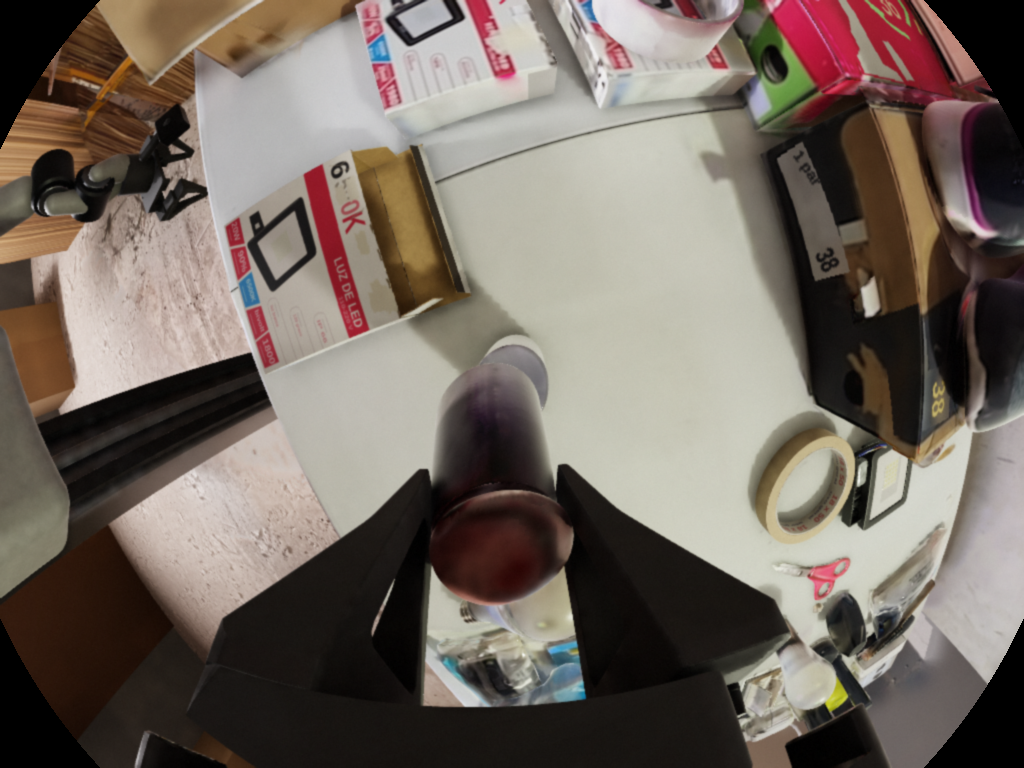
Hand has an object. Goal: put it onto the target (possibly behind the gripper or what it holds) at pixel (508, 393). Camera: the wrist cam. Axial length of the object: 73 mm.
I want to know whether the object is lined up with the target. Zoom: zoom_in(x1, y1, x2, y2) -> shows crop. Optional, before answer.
zoom_in(320, 310, 670, 660)
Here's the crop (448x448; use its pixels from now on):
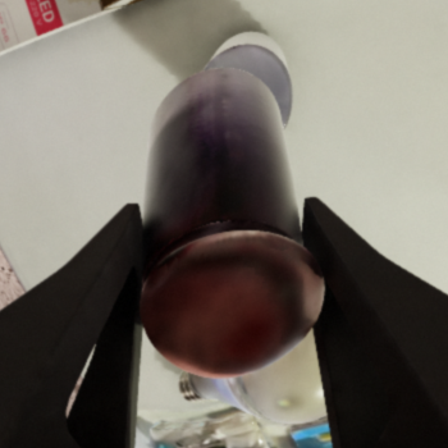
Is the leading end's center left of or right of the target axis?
left
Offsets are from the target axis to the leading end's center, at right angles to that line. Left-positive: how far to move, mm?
-6 mm
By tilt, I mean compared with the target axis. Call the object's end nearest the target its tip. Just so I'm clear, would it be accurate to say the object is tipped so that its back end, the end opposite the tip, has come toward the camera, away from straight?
No
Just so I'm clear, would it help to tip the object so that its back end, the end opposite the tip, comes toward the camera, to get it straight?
Yes
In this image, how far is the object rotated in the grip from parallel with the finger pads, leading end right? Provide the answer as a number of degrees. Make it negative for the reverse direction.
-2
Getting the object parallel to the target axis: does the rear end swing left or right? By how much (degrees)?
11 degrees left
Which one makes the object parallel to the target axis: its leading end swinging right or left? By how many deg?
11 degrees right
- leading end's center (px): (214, 140)
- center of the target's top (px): (240, 106)
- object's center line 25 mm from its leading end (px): (217, 192)
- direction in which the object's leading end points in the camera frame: [-0.08, -0.47, 0.88]
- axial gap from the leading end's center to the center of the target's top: 43 mm
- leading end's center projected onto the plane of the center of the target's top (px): (225, 104)
